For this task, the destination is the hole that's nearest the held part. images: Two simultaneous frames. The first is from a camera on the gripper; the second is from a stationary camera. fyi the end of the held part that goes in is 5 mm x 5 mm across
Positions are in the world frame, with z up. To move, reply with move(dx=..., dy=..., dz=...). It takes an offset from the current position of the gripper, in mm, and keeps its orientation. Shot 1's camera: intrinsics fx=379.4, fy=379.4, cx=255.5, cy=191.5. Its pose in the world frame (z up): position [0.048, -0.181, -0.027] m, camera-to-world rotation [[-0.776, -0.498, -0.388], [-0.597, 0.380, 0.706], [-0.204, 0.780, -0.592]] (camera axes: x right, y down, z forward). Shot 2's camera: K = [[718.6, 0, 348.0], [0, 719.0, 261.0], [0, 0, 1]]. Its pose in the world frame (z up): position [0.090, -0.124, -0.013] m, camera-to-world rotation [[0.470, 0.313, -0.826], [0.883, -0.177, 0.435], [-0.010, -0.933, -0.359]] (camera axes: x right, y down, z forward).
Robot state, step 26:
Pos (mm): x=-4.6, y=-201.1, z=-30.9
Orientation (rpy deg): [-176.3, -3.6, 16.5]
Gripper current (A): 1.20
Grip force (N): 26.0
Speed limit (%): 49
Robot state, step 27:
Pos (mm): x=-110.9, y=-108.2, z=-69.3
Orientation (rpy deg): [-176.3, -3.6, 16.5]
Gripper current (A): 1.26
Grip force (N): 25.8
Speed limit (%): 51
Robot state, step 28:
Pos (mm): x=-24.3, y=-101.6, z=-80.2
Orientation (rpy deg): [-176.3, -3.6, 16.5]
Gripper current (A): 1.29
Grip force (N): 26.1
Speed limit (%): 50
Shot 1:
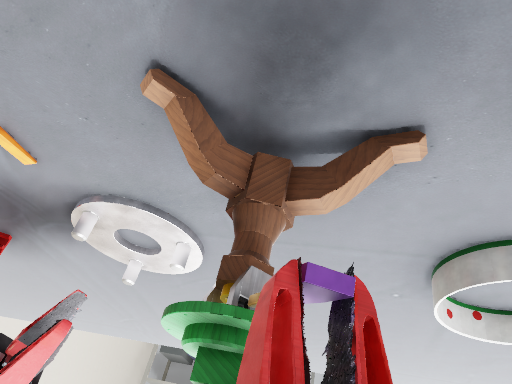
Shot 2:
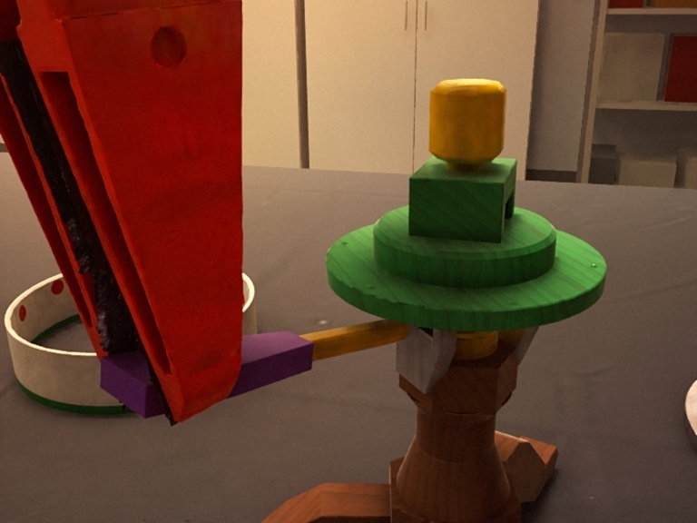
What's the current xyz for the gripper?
x=-24.3, y=-101.6, z=-80.2
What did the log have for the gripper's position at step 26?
x=-4.6, y=-201.1, z=-30.9
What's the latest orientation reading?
[-176.3, -3.6, 16.5]
